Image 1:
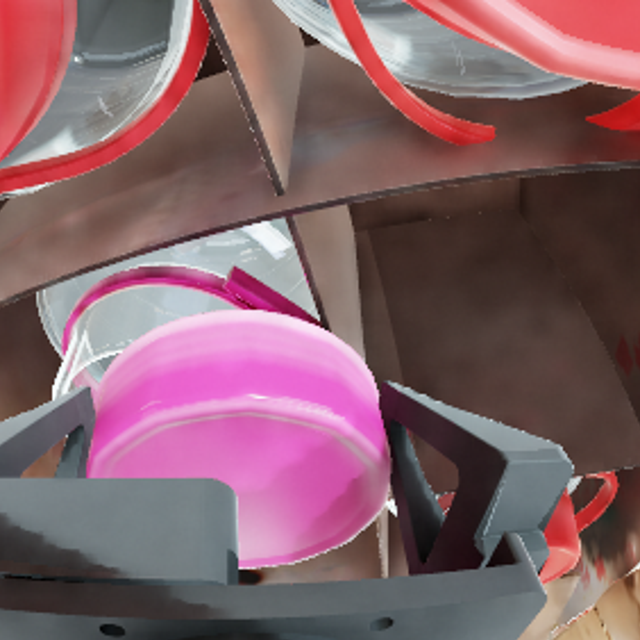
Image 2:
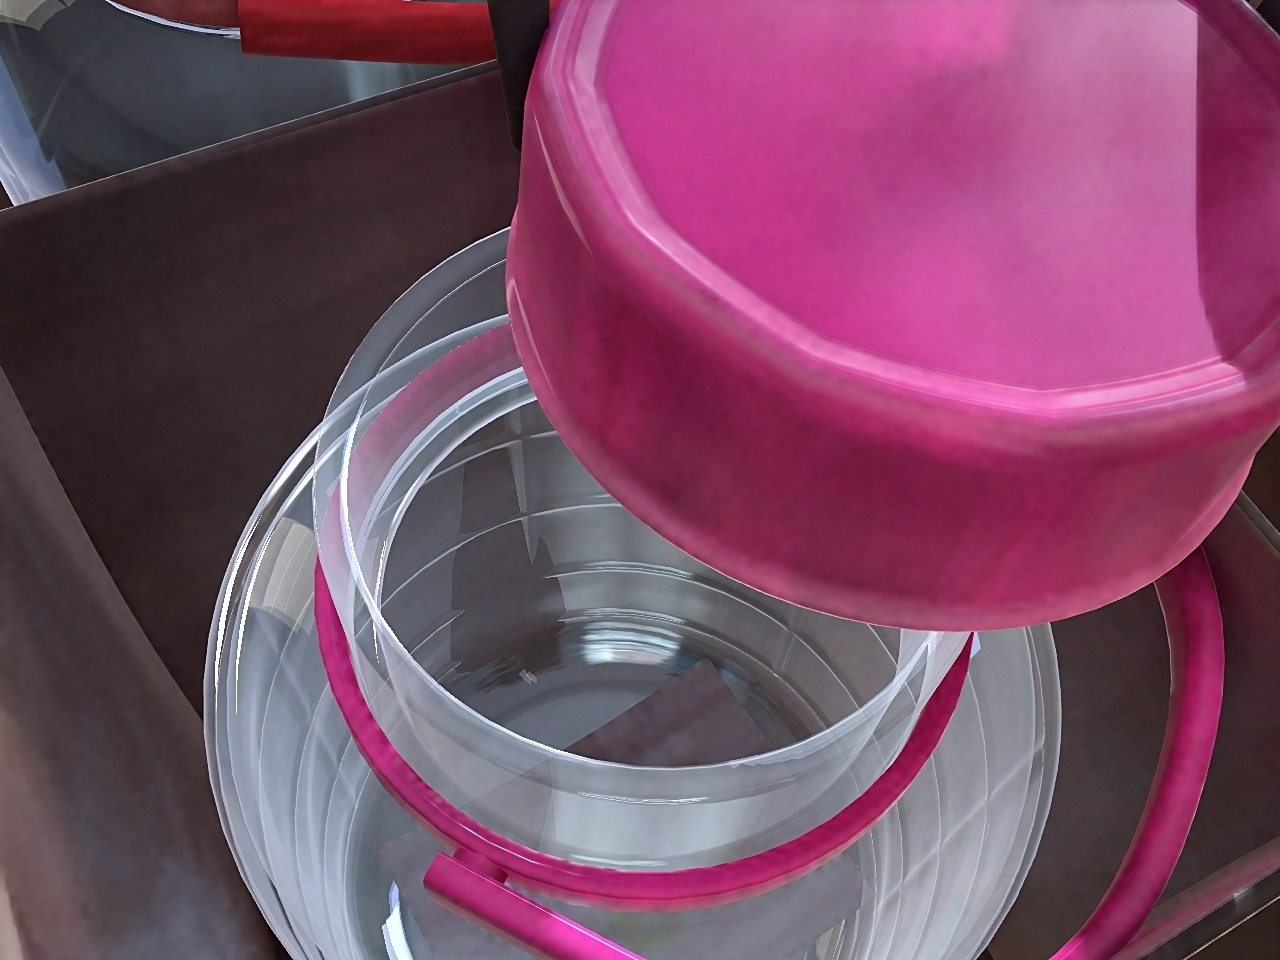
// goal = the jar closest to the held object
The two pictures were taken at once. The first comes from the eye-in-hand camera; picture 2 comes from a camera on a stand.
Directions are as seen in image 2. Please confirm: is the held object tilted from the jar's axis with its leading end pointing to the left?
Yes
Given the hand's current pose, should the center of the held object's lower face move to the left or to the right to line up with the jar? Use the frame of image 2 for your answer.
Left
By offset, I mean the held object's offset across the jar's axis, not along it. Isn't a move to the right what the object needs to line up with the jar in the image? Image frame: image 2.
No
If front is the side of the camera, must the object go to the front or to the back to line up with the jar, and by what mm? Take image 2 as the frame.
To the front, 29 mm.
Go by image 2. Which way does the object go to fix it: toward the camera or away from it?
Toward the camera, 29 mm.
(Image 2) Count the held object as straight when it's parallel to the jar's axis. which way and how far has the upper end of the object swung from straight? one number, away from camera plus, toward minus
+6°
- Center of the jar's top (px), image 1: x=160, y=426
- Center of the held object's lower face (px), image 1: x=237, y=426
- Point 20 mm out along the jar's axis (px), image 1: x=153, y=465
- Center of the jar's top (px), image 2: x=659, y=462
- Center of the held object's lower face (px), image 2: x=884, y=298
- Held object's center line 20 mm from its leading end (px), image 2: x=924, y=197
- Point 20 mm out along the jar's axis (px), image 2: x=668, y=385
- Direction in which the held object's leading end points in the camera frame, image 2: [-0.12, 0.56, 0.82]
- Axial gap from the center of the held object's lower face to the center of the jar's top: 11 mm
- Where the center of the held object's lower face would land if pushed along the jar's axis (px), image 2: x=869, y=343
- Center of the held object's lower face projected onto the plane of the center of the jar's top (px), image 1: x=239, y=403
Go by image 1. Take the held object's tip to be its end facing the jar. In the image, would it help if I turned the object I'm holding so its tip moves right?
Yes
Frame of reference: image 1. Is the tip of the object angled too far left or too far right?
Too far left
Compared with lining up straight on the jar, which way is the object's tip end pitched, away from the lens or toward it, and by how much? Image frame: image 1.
Away from the lens, 5°
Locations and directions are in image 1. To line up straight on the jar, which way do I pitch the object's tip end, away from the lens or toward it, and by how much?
Toward the lens, 5°
